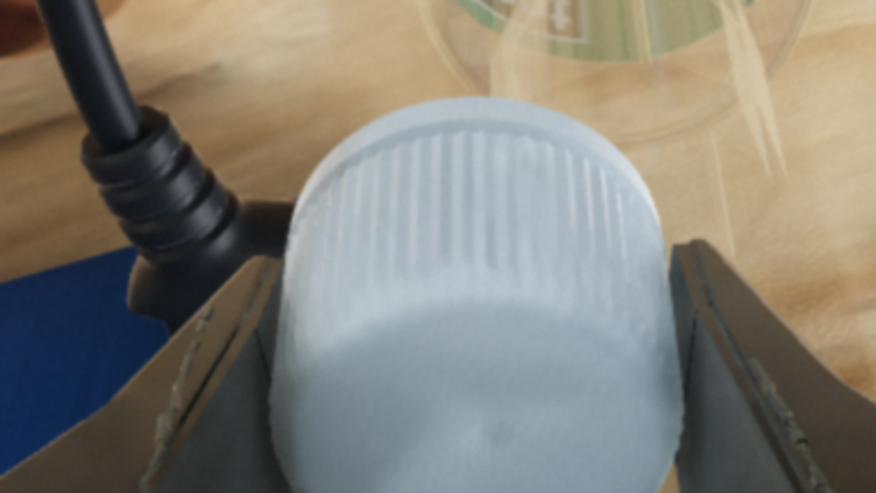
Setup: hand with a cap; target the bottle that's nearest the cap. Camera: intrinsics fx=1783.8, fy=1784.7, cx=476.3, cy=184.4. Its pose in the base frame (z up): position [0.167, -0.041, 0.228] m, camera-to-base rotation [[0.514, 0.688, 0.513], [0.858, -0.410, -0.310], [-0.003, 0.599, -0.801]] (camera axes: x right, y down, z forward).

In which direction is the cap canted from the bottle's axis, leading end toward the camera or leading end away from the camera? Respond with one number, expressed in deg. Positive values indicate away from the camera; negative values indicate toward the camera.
1

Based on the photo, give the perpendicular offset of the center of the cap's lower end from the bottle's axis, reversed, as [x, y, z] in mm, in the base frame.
[7.3, 12.5, 0.0]

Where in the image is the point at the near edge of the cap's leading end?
(461, 96)

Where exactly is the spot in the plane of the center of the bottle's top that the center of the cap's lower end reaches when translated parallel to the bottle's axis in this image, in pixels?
(475, 183)

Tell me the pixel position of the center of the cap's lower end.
(475, 253)

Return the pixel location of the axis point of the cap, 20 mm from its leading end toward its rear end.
(476, 413)

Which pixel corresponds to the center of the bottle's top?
(637, 182)

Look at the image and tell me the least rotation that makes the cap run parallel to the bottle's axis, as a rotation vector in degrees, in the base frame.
[1, 1, 0]

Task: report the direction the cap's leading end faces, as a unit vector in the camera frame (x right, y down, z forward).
[0.00, -0.58, 0.82]

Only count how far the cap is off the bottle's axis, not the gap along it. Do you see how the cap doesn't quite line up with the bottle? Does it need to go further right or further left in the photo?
It needs to go further right.

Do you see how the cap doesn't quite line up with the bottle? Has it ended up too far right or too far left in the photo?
It's ended up too far left.

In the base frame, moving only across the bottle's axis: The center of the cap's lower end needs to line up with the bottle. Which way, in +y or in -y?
+y

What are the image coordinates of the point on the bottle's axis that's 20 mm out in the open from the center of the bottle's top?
(654, 330)

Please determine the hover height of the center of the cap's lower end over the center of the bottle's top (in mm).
10.0 mm

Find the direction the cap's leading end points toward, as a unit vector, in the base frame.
[0.02, -0.02, -1.00]
